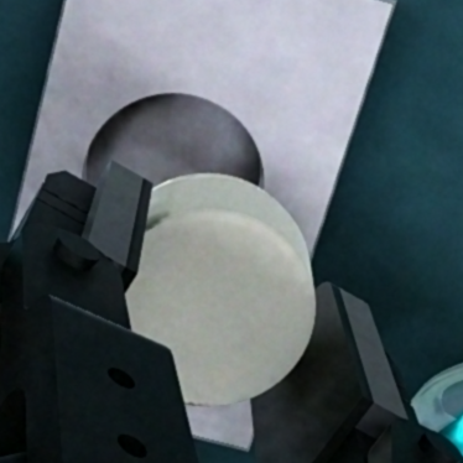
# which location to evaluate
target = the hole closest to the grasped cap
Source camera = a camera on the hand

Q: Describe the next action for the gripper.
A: Tilt the grasped cap's back end 3° up in the image, pivoting on its leading end. Shift the grasped cap 0.0054 m left and 0.0049 m up in the image. Then slide it straight in.
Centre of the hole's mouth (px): [172, 184]
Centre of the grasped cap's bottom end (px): [206, 266]
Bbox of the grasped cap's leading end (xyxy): [109, 172, 302, 353]
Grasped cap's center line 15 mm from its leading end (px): [207, 303]
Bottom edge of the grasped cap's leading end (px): [204, 354]
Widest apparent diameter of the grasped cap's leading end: 194 px
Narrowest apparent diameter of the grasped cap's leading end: 181 px
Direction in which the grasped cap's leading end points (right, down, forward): [0.03, -0.38, 0.93]
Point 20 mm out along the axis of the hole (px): [172, 213]
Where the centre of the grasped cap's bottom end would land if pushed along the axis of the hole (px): [202, 211]
